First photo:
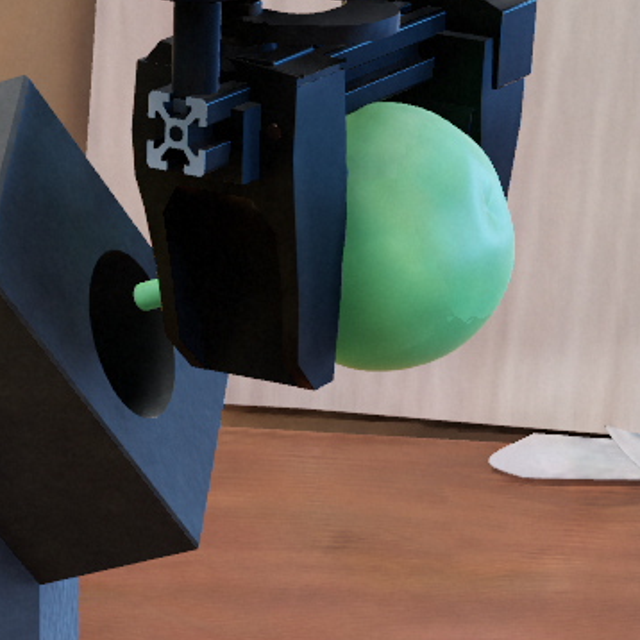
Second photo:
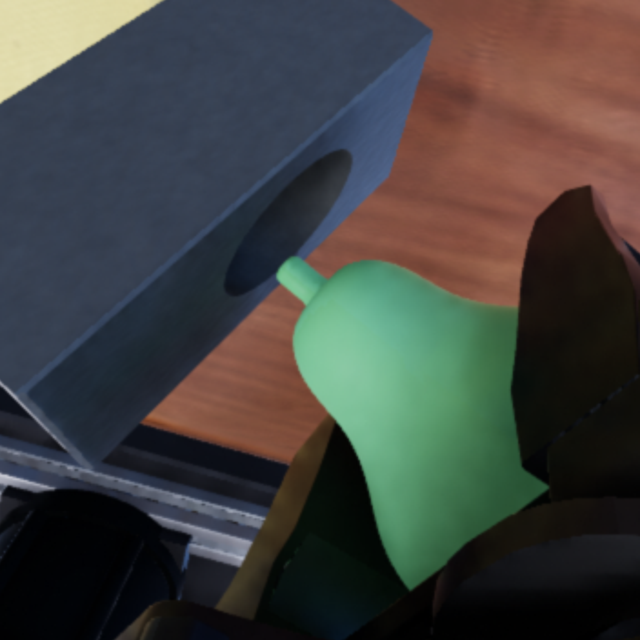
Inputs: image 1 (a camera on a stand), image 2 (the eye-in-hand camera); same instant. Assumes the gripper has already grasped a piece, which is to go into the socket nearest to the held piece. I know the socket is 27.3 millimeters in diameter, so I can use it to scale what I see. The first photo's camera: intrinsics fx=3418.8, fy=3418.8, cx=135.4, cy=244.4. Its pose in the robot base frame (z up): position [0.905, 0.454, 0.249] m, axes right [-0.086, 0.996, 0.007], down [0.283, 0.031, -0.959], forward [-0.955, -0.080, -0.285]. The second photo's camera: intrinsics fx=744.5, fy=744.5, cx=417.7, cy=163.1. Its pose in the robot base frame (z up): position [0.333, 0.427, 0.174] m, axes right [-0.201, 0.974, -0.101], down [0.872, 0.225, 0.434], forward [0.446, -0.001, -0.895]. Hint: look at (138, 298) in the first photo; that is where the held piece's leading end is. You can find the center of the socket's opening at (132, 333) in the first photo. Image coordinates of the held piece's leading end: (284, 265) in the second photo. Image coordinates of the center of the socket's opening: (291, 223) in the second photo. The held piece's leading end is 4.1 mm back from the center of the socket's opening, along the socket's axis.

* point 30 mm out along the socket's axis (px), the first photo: (301, 289)
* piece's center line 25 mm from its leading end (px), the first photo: (279, 262)
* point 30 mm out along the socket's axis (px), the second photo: (450, 355)
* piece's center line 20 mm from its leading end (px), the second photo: (393, 356)
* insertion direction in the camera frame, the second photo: [-0.78, -0.60, 0.20]
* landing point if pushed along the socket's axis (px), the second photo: (262, 247)
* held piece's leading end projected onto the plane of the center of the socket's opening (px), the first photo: (115, 304)
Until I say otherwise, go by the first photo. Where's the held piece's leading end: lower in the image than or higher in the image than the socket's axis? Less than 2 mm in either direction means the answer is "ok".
higher
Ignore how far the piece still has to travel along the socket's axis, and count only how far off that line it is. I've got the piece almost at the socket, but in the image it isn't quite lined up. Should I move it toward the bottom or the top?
bottom
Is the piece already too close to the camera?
Yes
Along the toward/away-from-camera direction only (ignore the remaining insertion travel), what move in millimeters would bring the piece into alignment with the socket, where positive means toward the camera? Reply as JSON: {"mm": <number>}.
{"mm": -3.2}
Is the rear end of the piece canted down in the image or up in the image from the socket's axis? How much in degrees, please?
1° down
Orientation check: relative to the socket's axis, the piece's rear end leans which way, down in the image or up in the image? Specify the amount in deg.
1° down
